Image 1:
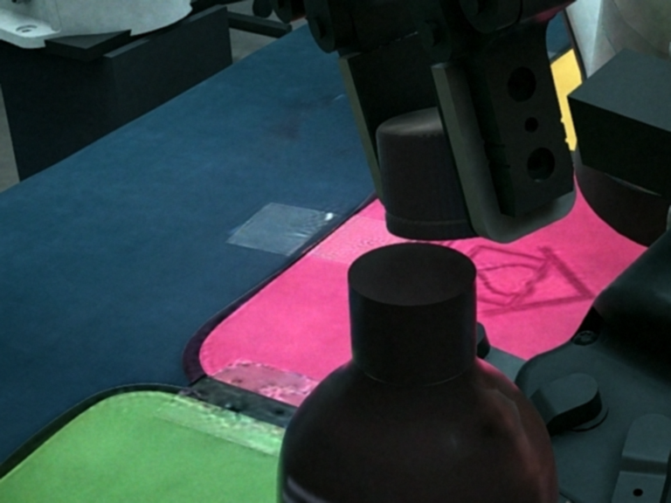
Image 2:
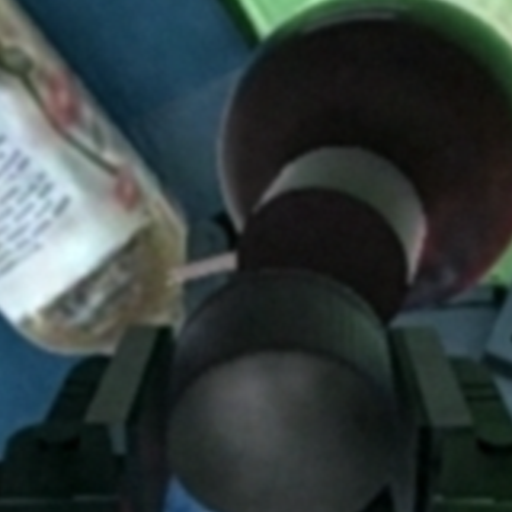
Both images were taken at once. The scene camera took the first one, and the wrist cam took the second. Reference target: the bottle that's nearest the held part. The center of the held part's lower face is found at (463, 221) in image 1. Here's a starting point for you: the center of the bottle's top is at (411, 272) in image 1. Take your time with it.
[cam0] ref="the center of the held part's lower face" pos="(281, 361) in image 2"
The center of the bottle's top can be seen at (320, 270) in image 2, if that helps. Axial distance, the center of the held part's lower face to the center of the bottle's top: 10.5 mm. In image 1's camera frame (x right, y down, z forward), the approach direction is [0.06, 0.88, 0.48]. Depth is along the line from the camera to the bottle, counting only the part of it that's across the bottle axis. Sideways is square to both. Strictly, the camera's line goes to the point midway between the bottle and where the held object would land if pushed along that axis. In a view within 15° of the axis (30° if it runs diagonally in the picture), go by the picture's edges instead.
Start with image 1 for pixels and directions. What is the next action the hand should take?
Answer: Swing the held part's back end 6° right and 13° toward the camera, pivoting on its leading end. Move the held part 11 mm left and 3 mm toward the camera. Then guide it straight on.
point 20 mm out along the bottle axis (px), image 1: (408, 188)
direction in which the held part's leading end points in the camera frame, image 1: [0.14, 0.96, 0.26]
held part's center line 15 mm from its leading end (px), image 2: (281, 417)
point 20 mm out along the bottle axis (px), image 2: (289, 329)
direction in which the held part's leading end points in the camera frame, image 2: [-0.01, -0.35, 0.94]
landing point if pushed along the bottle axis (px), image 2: (298, 330)
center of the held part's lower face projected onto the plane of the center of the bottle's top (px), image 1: (464, 264)
